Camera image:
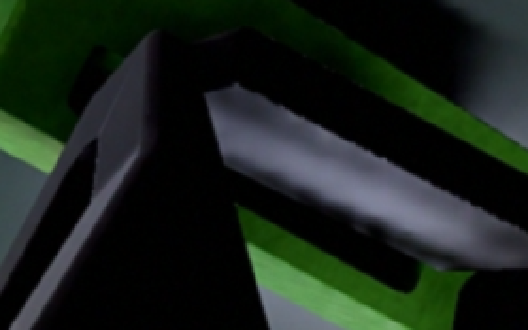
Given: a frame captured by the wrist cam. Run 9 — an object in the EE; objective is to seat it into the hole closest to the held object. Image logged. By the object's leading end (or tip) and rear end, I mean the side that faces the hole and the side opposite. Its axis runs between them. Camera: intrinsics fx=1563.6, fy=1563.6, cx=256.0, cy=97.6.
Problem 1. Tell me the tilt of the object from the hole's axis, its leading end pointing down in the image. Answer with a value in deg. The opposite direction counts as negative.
5
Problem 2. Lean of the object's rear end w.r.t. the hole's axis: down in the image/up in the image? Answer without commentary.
up
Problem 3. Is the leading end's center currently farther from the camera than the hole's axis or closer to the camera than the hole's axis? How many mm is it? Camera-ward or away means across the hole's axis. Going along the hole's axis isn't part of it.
farther, 2.1 mm
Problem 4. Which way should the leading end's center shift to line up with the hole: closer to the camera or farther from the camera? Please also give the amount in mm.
closer, 2.1 mm
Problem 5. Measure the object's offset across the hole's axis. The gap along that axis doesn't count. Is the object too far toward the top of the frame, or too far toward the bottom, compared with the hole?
Too far toward the top
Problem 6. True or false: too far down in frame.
False
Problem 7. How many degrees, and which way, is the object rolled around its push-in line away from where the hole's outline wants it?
2° counterclockwise.
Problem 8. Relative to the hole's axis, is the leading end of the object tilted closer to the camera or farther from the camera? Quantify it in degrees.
farther, 1 degree
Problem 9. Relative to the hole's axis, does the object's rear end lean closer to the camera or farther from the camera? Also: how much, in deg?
closer, 1 degree
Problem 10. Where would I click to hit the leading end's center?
[287, 173]
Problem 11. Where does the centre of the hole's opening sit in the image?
[261, 177]
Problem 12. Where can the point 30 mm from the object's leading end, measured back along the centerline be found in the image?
[422, 156]
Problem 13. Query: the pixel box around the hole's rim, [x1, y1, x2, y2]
[62, 41, 436, 299]
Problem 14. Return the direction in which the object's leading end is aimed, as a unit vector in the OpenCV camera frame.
[-0.46, 0.10, 0.88]
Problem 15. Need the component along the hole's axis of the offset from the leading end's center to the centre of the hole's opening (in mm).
2.7 mm
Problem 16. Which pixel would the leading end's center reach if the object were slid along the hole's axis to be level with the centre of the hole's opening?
[276, 172]
